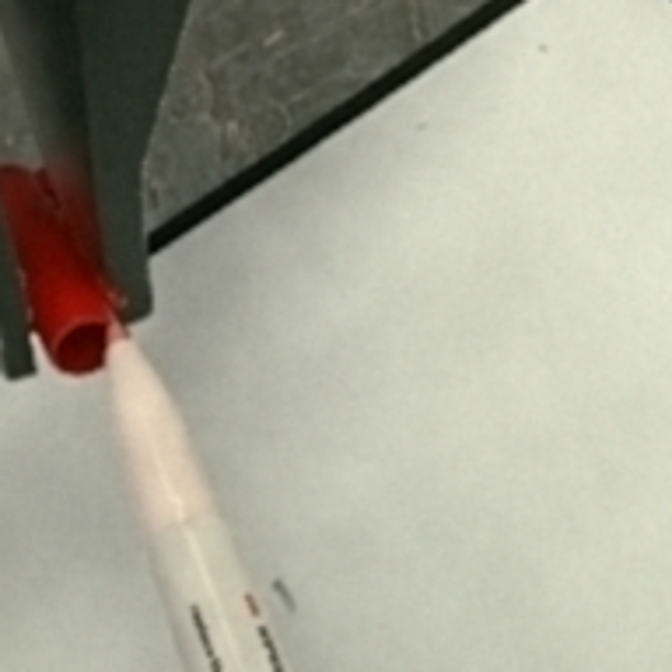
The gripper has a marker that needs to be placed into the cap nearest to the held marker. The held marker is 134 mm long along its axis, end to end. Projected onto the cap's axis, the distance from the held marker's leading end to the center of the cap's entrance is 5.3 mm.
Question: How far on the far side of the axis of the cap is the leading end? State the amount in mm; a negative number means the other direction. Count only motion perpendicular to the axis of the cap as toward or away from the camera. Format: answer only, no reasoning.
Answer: -6.5
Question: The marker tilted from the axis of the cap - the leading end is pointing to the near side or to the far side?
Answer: near side
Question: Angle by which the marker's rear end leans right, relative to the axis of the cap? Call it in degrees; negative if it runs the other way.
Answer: -8
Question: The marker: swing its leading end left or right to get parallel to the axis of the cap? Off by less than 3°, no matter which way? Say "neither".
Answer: left
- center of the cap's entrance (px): (86, 348)
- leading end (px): (114, 325)
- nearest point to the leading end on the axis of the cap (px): (99, 373)
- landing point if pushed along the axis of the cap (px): (100, 300)
